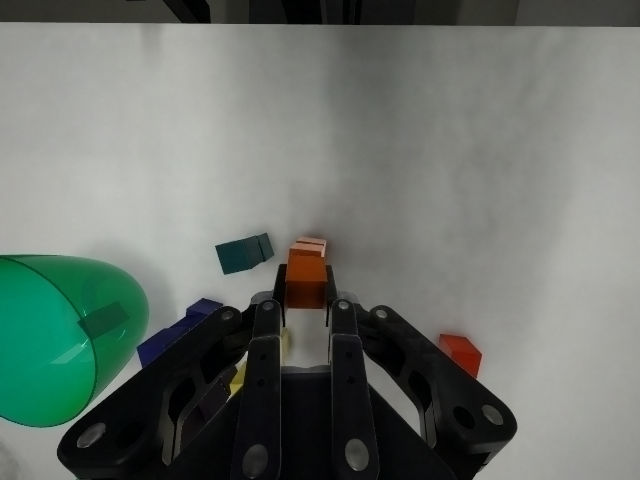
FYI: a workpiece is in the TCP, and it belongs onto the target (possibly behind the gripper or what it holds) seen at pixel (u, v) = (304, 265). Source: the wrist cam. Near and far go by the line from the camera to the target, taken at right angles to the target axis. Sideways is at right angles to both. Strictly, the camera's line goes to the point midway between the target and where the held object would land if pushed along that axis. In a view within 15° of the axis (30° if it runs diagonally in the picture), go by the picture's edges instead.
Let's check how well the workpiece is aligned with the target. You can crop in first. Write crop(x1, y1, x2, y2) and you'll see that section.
crop(250, 220, 350, 320)
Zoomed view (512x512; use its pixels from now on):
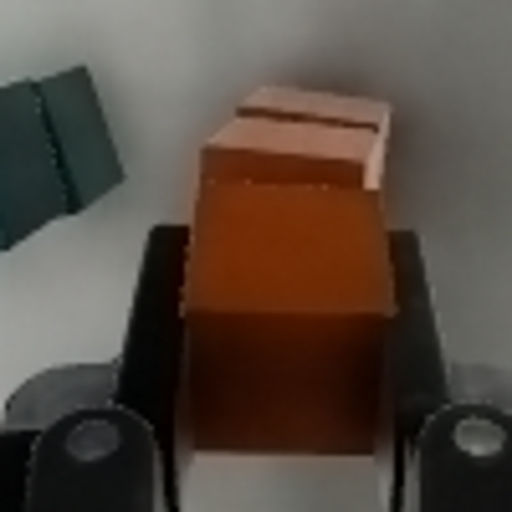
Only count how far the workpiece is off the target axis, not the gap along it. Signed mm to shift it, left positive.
2.5 mm
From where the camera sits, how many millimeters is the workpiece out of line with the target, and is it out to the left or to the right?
2.5 mm, to the right
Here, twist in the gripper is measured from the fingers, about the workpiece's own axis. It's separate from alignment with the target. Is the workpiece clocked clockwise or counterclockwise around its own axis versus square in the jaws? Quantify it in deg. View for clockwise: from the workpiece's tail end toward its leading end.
1.8° clockwise
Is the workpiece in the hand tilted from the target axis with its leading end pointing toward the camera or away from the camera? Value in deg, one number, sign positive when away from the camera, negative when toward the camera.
-16.1
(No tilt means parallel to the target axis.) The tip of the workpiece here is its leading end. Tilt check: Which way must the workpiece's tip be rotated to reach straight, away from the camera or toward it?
The tip must be rotated 16.1° away from the camera.
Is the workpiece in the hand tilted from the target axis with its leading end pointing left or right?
left
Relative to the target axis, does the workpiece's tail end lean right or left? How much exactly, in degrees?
19.2° right
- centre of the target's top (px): (277, 234)
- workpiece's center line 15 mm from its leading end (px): (284, 328)
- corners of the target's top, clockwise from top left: (199, 143), (367, 160), (353, 325), (190, 305)
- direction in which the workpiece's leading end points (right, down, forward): [-0.05, -0.53, 0.85]
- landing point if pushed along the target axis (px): (296, 235)
